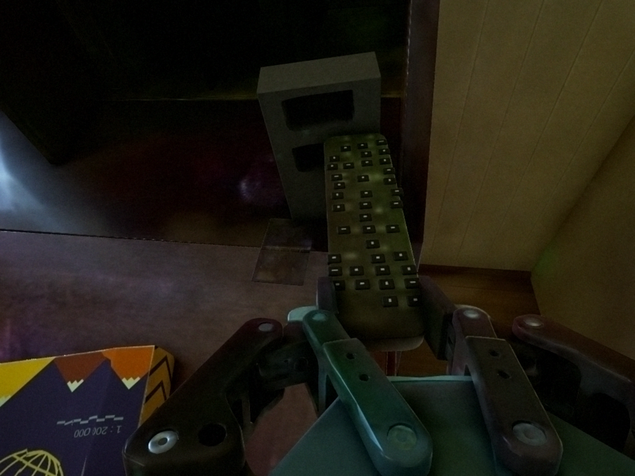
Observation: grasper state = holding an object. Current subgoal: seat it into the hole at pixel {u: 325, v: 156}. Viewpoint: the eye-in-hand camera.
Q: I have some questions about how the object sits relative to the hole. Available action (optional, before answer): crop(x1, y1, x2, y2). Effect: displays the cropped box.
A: crop(190, 70, 460, 340)
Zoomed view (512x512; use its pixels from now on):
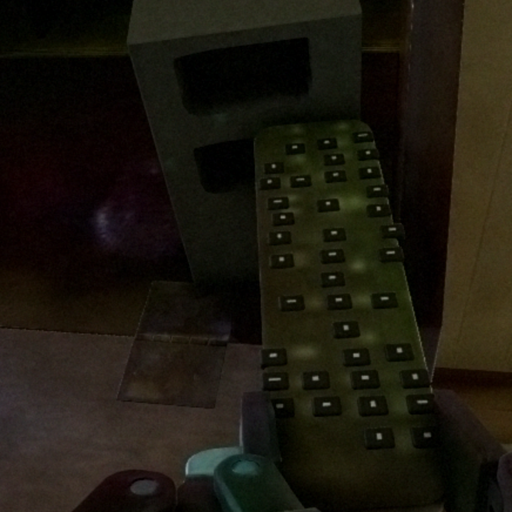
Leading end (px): [311, 141]
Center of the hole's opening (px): [256, 164]
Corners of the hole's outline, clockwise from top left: [191, 145], [315, 130], [317, 182], [203, 195]
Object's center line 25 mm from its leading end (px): [317, 186]
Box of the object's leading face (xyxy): [263, 117, 359, 164]
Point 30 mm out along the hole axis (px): [259, 219]
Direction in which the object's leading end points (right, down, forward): [-0.02, -0.78, 0.63]
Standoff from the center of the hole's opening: 2.1 mm
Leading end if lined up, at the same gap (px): [256, 168]
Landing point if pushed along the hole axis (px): [310, 138]
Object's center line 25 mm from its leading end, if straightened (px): [317, 187]

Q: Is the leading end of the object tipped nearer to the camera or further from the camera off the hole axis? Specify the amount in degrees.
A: 0.9° further

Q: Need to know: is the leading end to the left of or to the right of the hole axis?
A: Right

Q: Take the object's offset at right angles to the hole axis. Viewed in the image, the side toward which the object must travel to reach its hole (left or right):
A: Left

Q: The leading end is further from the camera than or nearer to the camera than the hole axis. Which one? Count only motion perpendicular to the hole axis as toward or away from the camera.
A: Nearer

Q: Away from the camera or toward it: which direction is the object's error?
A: Toward the camera.

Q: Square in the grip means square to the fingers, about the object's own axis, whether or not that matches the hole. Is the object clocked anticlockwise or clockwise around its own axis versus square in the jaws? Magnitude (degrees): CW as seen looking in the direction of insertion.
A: 6.6° anticlockwise
